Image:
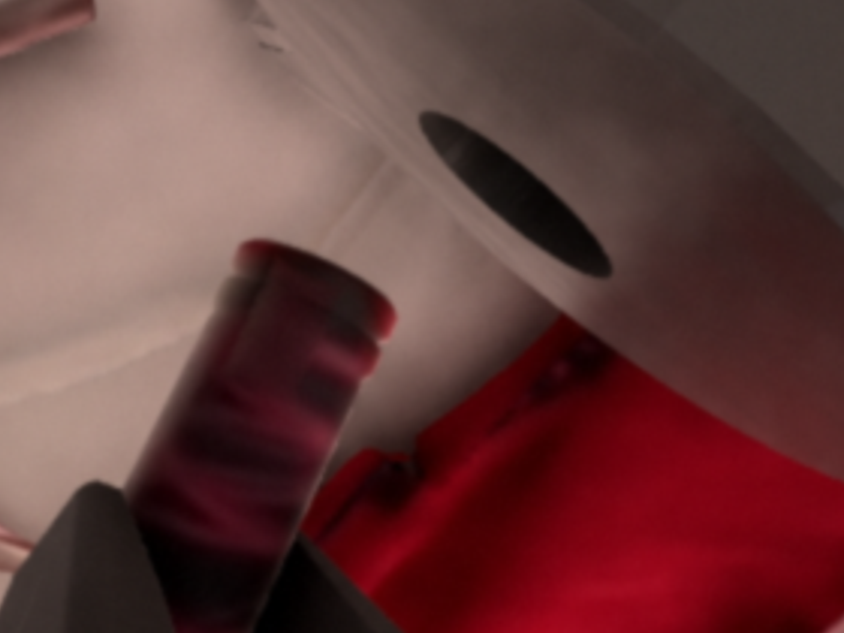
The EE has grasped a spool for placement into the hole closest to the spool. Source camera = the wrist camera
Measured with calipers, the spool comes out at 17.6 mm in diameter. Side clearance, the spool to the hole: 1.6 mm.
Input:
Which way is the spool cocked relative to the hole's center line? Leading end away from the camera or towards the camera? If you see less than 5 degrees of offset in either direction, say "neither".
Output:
away
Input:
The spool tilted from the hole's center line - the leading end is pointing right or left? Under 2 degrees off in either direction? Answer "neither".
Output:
left
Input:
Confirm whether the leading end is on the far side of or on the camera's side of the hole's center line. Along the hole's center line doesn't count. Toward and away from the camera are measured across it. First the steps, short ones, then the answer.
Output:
Leading end at (321, 275), hole at (509, 196)
Gap along the axis ≈ 16.3 mm
Pushed straight in, it lands at (433, 153)
Its miss has a component of 18.7 px away from the camera
Scale that way ≈ 2.22 px/mm
Offset = 18.7 / 2.22 = 8.4 mm
So: far side
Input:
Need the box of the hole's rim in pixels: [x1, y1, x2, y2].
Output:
[418, 111, 612, 278]
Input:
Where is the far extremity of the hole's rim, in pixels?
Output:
(489, 207)
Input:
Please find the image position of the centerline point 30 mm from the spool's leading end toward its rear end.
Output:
(186, 558)
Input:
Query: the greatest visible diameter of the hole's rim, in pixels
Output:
250 px
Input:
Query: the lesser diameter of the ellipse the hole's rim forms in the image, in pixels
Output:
55 px
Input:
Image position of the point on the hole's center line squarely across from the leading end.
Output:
(378, 334)
